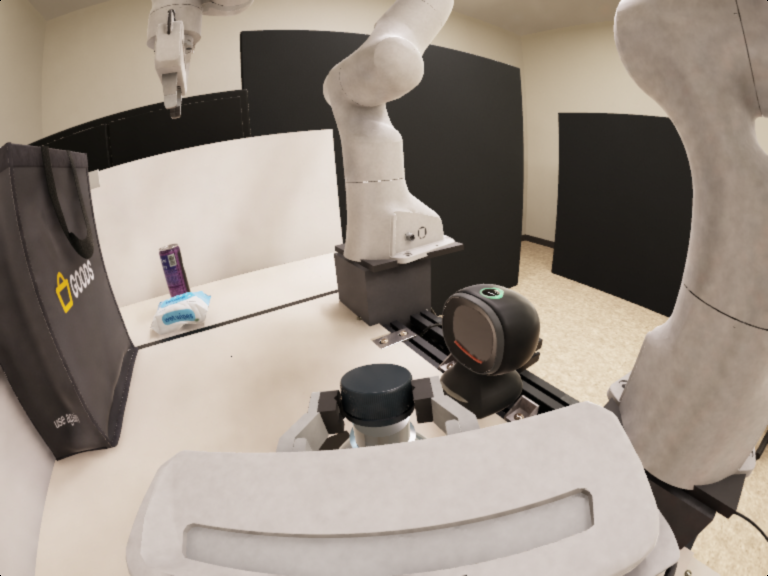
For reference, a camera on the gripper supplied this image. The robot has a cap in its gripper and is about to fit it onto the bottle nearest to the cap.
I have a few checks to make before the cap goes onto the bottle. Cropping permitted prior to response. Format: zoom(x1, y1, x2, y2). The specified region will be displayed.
zoom(320, 350, 420, 450)
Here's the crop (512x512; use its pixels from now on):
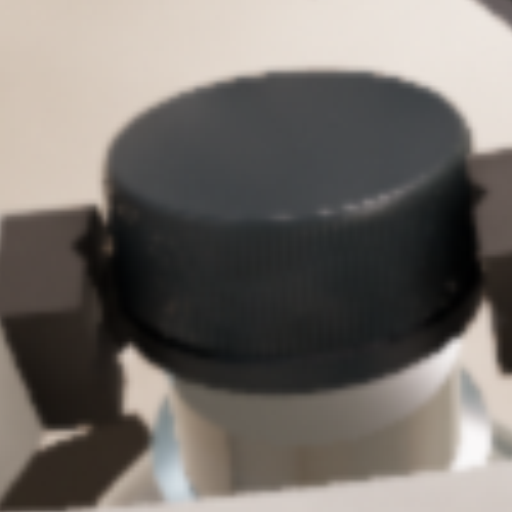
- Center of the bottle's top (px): [309, 335]
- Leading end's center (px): [302, 295]
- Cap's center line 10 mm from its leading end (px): [293, 213]
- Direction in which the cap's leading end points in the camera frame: [0.09, 0.98, 0.16]
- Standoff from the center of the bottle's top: 6.4 mm
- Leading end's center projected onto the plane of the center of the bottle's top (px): [306, 337]
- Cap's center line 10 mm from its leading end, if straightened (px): [295, 226]
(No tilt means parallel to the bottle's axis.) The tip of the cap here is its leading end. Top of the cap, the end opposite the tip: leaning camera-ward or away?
Away
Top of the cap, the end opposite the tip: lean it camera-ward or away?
Camera-ward
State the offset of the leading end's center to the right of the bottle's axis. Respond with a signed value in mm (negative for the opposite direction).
-0.4
